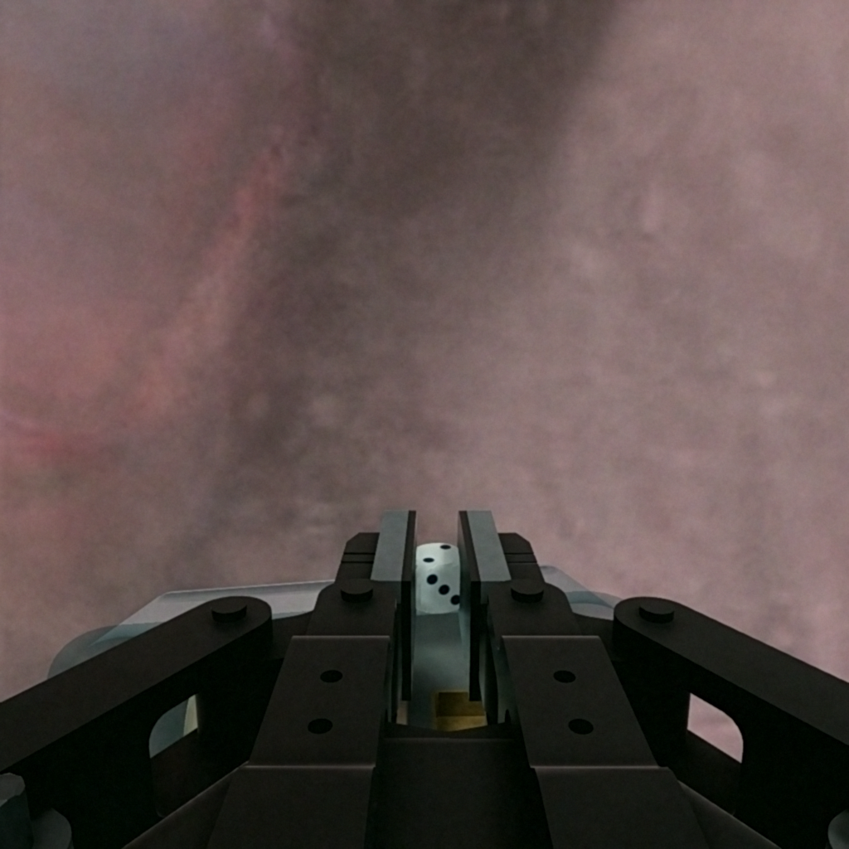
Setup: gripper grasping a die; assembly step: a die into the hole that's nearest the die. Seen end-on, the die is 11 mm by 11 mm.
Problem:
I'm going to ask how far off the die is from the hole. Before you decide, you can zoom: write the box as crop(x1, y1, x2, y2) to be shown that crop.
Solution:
crop(270, 510, 580, 820)
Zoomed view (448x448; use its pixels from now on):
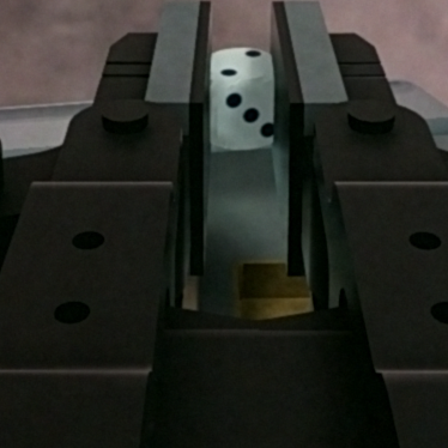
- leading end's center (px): [240, 132]
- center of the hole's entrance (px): [294, 296]
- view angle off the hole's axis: 53 degrees

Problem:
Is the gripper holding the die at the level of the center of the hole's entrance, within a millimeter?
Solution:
no
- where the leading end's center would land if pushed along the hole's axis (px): [238, 295]
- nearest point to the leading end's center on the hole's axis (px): [299, 133]

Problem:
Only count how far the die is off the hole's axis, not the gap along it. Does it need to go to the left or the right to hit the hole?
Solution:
right

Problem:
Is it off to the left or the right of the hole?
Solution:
left

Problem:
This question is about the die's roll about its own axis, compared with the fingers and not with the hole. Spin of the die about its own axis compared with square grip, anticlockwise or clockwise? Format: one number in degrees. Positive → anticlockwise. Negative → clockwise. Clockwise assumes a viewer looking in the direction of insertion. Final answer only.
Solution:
+14

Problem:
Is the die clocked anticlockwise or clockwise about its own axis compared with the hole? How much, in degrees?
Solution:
anticlockwise, 12 degrees

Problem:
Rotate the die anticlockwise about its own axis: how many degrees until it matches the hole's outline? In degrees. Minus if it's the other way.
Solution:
-12

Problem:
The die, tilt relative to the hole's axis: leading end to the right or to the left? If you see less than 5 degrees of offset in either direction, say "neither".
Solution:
neither

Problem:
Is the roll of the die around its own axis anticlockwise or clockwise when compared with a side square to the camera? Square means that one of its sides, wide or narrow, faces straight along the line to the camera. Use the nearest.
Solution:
anticlockwise
